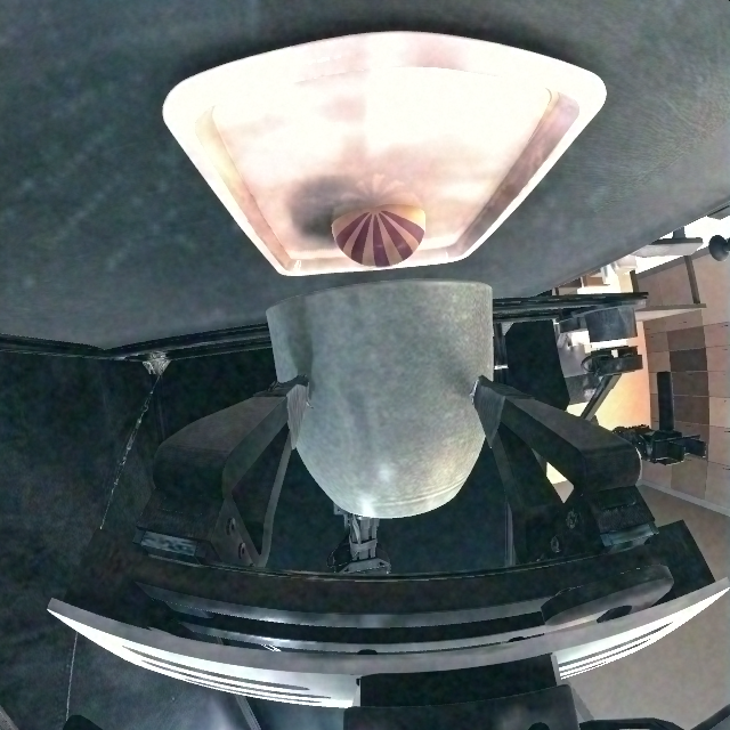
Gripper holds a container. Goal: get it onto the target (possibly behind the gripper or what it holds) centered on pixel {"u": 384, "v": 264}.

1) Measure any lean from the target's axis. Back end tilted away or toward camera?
away
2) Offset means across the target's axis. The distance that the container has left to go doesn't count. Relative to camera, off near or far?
Near
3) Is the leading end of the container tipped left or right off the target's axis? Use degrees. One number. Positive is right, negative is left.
+1
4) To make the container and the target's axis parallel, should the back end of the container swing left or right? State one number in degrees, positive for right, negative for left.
+1
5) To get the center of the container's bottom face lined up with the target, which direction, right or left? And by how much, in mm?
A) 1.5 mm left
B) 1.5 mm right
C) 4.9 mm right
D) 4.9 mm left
C
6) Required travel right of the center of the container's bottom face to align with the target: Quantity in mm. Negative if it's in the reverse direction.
+4.9
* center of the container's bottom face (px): (379, 298)
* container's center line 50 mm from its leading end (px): (388, 387)
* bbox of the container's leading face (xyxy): [267, 276, 490, 312]
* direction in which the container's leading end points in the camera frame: [-0.09, -0.99, -0.06]
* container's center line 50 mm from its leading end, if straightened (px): (390, 388)
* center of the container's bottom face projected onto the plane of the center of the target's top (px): (375, 261)
